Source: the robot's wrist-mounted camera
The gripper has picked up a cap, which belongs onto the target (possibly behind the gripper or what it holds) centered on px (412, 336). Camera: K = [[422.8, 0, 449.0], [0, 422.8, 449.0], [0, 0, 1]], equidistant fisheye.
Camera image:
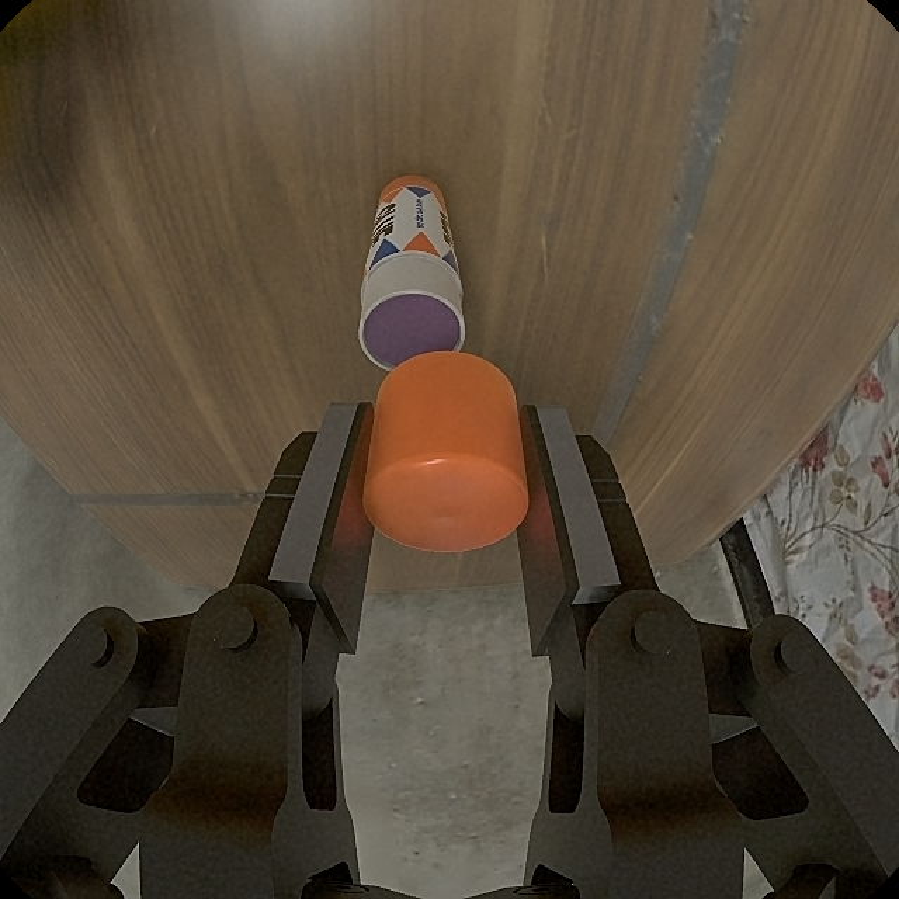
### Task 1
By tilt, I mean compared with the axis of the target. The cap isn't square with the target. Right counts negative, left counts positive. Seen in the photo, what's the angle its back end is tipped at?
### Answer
4°
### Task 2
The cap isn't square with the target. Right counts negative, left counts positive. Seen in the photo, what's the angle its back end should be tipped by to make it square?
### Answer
-4°
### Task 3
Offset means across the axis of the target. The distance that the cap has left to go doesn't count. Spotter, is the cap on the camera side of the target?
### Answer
No
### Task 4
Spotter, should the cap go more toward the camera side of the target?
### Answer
Yes
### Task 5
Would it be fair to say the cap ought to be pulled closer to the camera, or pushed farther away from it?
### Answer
pulled
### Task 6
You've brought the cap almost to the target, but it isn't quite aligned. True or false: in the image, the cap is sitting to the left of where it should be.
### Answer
False
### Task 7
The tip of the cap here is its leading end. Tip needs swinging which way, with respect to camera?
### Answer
Toward the camera.
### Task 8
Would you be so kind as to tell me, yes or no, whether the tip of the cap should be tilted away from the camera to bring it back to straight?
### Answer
No
